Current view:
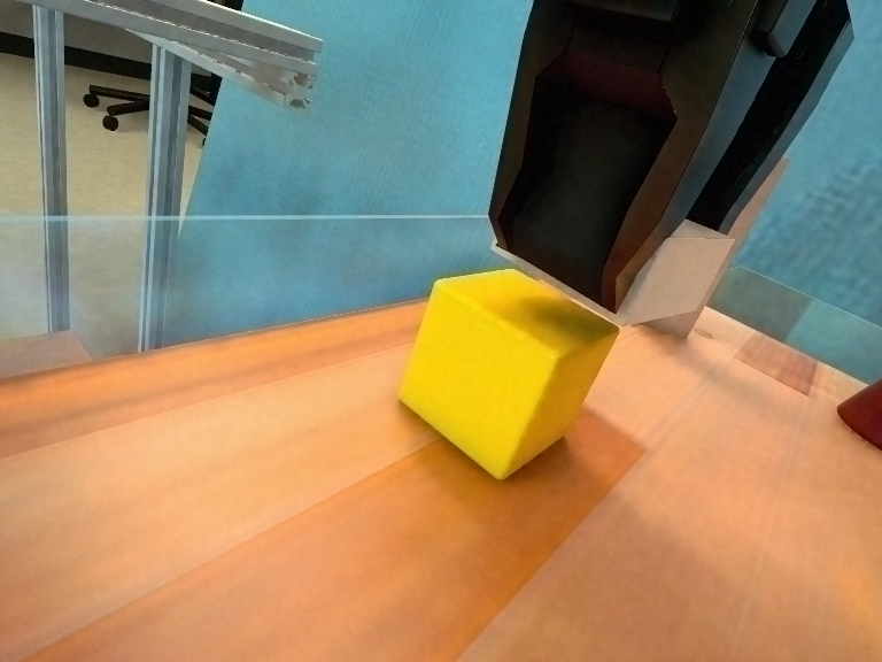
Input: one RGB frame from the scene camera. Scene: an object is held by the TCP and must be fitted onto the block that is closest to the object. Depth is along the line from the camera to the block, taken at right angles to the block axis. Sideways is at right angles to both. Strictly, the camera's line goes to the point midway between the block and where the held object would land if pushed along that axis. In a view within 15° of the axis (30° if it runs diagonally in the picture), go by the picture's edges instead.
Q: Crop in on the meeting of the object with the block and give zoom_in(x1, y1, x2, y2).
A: zoom_in(360, 100, 800, 540)
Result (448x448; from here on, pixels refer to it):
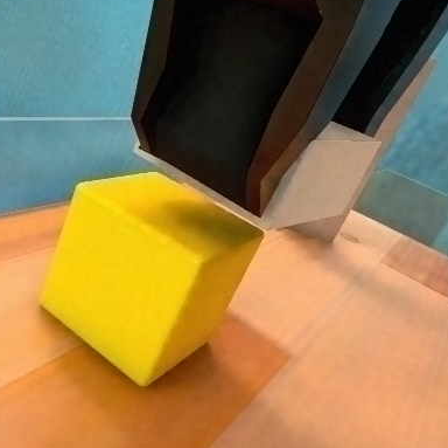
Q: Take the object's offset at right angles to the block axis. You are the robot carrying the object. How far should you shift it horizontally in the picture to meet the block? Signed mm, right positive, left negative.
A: -8.9 mm
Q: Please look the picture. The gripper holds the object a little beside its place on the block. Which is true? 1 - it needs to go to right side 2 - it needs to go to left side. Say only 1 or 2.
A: 2
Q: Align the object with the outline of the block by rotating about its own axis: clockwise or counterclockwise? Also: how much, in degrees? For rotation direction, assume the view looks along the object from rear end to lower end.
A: 8.1° counterclockwise
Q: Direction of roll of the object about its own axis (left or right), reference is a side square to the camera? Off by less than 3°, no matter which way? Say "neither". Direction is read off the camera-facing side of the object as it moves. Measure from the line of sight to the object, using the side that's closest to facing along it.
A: Left
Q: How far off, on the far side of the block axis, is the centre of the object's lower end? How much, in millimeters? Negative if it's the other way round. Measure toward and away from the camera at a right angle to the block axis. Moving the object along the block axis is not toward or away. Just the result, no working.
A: -2.0
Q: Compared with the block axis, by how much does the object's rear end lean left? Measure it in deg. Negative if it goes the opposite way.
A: 1.2
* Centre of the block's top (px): x=175, y=207
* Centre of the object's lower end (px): x=238, y=183
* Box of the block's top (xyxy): [73, 169, 269, 262]
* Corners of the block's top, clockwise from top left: x=73, y=180, x=155, y=169, x=269, y=231, x=204, y=262
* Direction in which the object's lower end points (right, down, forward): [-0.27, 0.86, 0.43]
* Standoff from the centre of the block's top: 9.6 mm
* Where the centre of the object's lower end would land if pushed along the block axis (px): x=217, y=228
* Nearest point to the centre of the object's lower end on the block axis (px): x=194, y=163
